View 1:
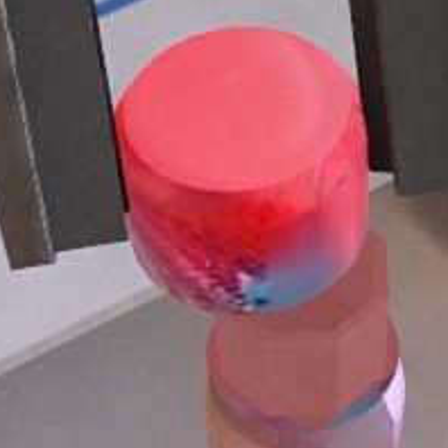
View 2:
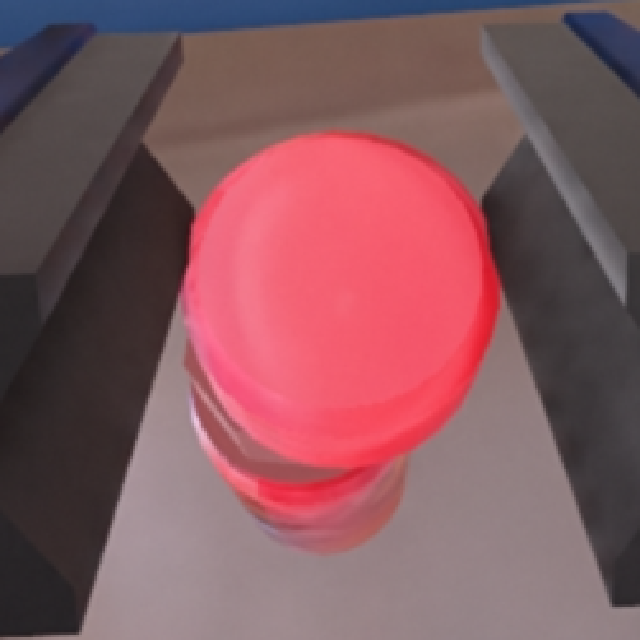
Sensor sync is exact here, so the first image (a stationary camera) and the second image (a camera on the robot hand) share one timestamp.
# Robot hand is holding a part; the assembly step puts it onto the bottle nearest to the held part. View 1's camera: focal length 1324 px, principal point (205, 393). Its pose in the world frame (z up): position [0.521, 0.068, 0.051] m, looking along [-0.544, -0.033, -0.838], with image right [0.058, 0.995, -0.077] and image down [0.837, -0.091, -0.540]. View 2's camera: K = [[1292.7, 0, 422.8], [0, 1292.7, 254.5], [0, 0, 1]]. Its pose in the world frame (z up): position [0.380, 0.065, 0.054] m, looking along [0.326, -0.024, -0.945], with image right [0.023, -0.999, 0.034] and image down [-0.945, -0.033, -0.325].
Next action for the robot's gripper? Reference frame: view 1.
Move the part 6.0 mm right and 1.0 mm toward the camera. Then push it straight on.
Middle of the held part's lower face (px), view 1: (248, 221)
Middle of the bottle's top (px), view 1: (299, 269)
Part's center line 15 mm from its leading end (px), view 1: (239, 133)
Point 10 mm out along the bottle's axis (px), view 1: (298, 217)
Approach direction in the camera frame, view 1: [0.08, 0.54, 0.84]
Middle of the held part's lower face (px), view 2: (342, 326)
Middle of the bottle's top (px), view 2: (290, 335)
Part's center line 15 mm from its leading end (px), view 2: (341, 283)
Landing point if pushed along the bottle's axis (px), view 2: (344, 348)
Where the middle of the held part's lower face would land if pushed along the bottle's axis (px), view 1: (251, 265)

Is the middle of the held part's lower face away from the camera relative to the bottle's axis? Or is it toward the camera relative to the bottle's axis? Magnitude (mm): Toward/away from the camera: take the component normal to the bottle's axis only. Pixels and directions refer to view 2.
2.5 mm toward

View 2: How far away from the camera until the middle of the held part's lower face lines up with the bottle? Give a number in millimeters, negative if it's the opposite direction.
2.5
